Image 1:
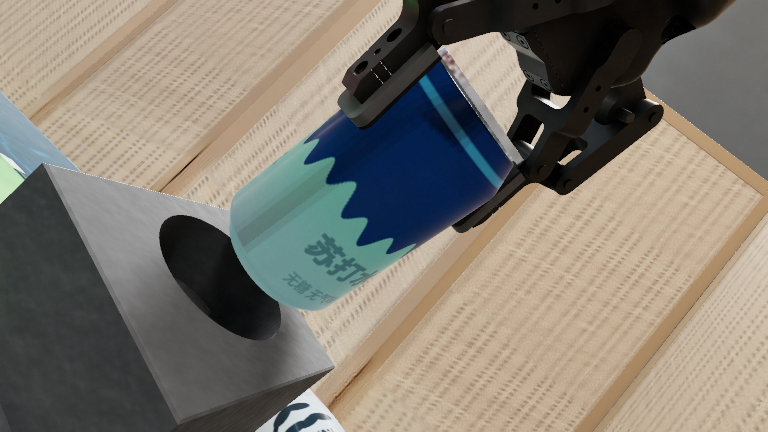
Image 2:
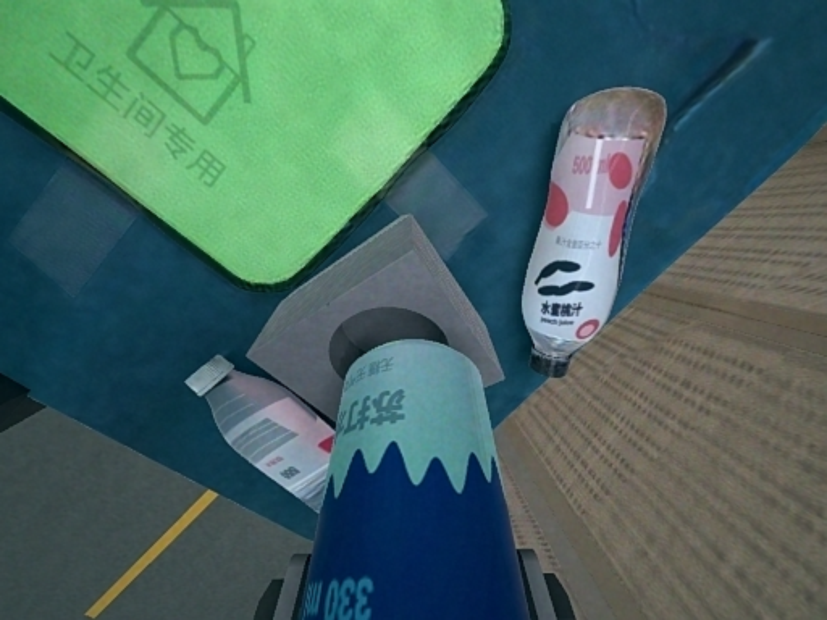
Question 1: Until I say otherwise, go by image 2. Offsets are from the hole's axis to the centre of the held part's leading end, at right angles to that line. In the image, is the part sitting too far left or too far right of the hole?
Right
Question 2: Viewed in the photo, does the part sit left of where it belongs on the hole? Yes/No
No
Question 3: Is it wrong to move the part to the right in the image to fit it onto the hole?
Yes
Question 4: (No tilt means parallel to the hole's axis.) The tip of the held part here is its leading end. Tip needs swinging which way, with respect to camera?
Away from the camera.
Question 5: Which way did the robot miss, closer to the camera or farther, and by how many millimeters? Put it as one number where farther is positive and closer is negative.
-6.0 mm
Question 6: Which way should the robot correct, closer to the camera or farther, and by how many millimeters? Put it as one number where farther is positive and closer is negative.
+6.0 mm
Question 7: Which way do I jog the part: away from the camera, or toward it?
away
